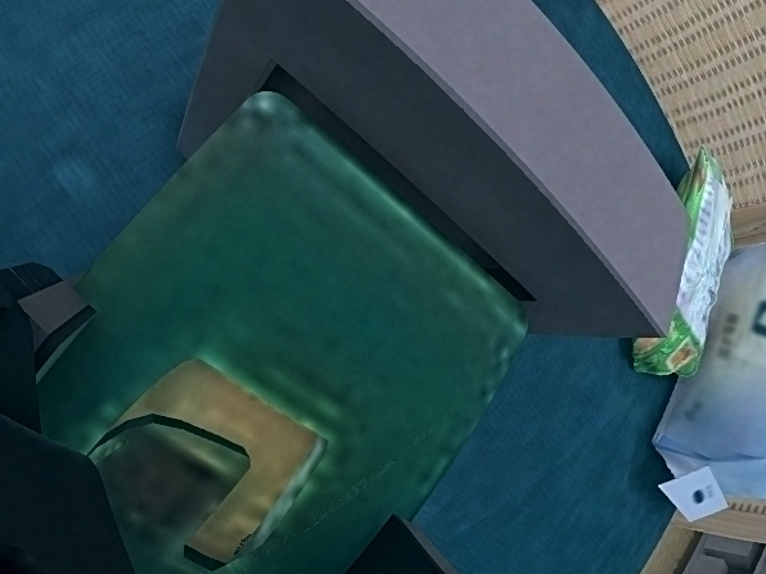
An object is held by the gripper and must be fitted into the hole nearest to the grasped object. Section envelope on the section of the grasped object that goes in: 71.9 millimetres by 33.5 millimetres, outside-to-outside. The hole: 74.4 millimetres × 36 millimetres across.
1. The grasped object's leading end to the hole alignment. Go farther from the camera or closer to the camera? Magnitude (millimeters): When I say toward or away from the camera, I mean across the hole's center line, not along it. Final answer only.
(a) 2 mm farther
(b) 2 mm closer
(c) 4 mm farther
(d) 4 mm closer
a
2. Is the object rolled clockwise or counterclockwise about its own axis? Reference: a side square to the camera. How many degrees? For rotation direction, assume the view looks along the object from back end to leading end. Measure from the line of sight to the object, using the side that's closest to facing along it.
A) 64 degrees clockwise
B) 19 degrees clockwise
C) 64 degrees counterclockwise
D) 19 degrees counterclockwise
B
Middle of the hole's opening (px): (377, 208)
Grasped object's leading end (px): (376, 224)
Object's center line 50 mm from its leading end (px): (237, 425)
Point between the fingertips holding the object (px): (210, 437)
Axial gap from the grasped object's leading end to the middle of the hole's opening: 4 mm
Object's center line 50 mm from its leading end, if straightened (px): (236, 425)
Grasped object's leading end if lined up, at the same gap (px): (368, 222)
